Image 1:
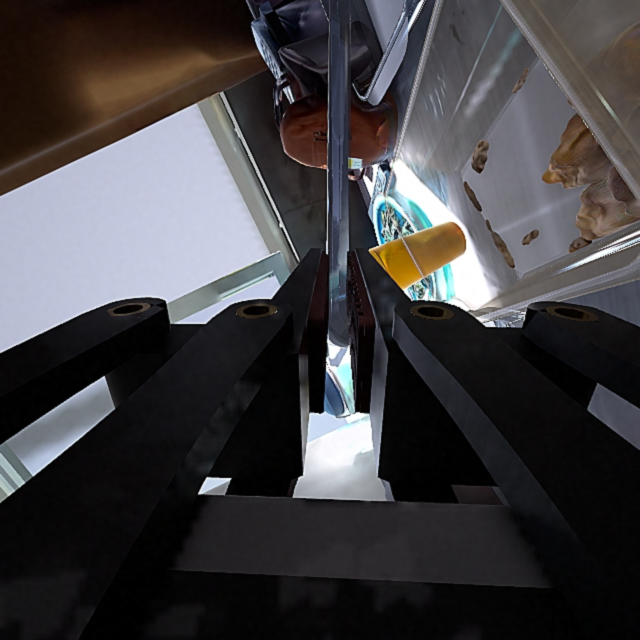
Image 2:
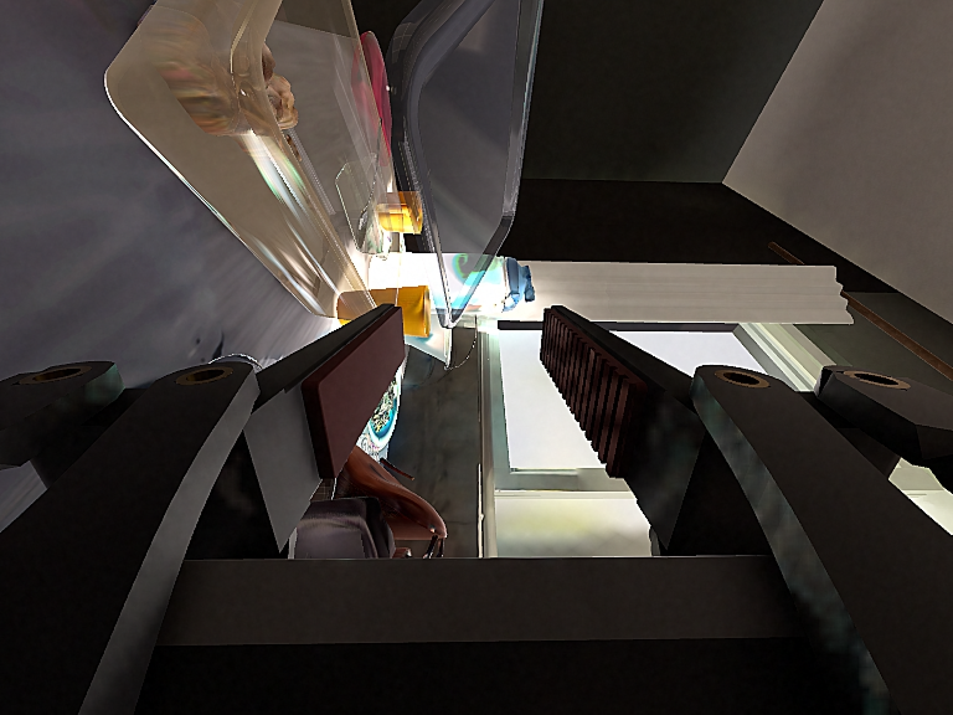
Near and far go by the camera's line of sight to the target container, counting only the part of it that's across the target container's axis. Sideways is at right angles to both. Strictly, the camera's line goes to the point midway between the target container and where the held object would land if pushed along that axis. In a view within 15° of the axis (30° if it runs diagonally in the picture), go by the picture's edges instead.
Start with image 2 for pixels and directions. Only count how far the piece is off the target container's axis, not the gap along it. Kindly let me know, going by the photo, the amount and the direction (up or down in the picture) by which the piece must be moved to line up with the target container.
Down, 3.3 mm

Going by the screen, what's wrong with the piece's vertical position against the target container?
It's high

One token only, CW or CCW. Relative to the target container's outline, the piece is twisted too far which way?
CCW

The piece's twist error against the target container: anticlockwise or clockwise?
The twist error is anticlockwise.

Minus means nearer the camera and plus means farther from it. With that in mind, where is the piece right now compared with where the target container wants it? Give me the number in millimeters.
-18.5 mm

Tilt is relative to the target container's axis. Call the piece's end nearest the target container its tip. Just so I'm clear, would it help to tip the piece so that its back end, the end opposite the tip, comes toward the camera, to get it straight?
No

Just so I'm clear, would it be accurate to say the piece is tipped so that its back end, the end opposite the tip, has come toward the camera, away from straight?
Yes

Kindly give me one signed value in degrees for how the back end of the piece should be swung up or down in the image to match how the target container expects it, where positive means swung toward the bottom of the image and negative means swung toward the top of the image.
-16°

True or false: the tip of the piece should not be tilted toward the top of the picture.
True
